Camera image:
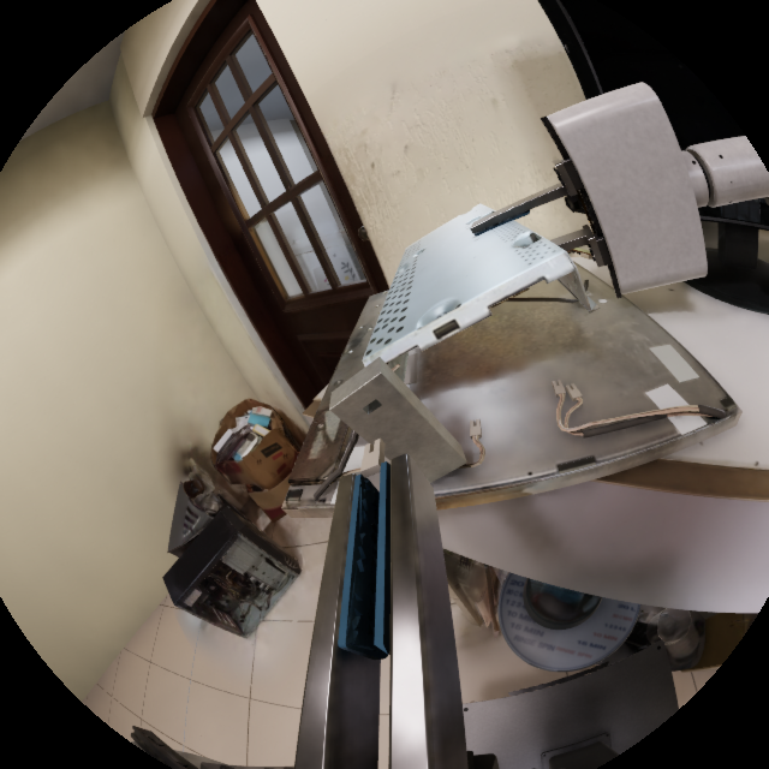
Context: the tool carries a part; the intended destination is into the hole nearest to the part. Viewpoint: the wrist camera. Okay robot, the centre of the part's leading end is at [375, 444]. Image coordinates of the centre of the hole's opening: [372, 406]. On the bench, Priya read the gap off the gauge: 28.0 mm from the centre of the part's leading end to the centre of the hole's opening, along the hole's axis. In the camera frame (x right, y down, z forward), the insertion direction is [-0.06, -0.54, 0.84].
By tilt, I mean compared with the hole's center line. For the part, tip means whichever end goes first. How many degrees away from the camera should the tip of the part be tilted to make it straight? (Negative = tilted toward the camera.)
-7°
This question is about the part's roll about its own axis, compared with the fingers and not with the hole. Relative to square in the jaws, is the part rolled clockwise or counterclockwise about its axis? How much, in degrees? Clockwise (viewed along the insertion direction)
Counterclockwise, 3°
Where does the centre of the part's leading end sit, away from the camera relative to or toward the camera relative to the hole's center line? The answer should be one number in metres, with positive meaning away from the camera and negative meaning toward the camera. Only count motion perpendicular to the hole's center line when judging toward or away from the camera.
-0.0054
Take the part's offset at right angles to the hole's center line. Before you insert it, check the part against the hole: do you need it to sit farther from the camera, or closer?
Farther
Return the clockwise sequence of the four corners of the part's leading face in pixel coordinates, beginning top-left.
[364, 445], [380, 437], [385, 444], [369, 451]
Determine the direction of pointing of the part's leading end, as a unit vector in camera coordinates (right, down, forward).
[0.05, -0.44, 0.90]
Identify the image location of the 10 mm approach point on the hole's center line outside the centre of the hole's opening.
[373, 422]
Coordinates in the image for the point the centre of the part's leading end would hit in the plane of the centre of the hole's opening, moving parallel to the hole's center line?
[372, 396]
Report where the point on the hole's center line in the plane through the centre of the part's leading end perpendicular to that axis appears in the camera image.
[374, 455]
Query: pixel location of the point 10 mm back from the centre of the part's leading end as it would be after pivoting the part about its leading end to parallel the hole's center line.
[376, 467]
